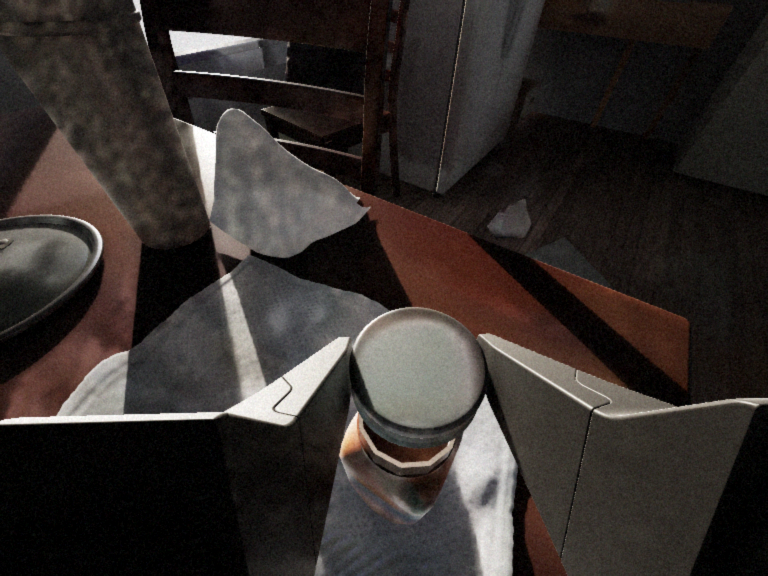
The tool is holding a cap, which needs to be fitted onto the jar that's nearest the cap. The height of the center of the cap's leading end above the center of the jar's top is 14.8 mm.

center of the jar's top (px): (408, 411)
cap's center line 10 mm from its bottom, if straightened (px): (418, 364)
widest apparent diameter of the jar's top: 104 px
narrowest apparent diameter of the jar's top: 96 px
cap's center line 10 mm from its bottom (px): (417, 365)
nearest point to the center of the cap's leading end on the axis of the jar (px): (412, 392)
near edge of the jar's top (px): (397, 466)
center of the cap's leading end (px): (415, 379)

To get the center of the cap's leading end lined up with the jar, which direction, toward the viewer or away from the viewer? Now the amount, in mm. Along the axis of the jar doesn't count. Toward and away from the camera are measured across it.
toward, 4.6 mm

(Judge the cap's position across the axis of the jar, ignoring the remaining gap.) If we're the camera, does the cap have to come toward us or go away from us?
toward us
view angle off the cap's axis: 25 degrees

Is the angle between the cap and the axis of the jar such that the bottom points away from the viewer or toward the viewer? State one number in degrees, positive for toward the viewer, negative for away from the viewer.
-3
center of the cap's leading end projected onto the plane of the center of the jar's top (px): (411, 399)
